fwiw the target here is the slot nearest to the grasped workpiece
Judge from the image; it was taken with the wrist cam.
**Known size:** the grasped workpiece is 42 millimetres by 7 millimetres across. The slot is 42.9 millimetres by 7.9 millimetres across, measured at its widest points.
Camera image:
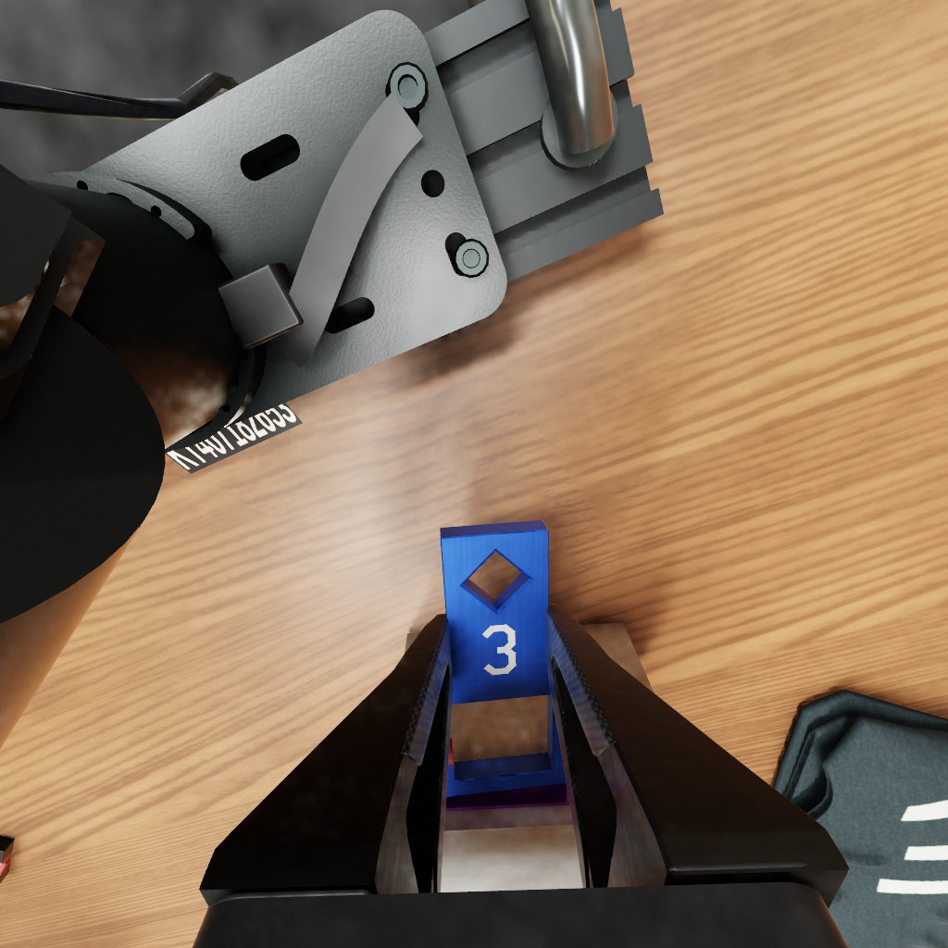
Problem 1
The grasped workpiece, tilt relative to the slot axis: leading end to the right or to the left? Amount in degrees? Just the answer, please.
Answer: Right, 1°
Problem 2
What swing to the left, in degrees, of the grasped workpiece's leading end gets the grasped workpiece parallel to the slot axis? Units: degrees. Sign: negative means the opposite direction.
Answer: +1
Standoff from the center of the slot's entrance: 4.9 mm
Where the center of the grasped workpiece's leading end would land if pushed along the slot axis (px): [503, 790]
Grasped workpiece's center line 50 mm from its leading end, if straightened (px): [500, 662]
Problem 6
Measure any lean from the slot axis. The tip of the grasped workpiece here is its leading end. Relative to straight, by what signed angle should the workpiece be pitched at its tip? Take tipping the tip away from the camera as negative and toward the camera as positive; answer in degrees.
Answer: -8°
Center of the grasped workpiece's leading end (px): [503, 780]
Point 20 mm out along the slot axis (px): [501, 750]
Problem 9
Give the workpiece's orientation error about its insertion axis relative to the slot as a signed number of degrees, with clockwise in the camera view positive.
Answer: -4°
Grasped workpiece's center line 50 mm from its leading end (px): [497, 645]
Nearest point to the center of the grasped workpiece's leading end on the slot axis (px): [502, 782]
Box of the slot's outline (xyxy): [434, 776, 572, 808]
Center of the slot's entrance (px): [502, 792]
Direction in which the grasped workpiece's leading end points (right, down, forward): [0.05, 0.96, 0.29]
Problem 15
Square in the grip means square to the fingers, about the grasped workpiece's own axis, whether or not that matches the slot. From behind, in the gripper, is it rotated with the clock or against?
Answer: against
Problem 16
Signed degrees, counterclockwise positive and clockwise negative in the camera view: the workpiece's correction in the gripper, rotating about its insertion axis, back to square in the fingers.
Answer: -5°
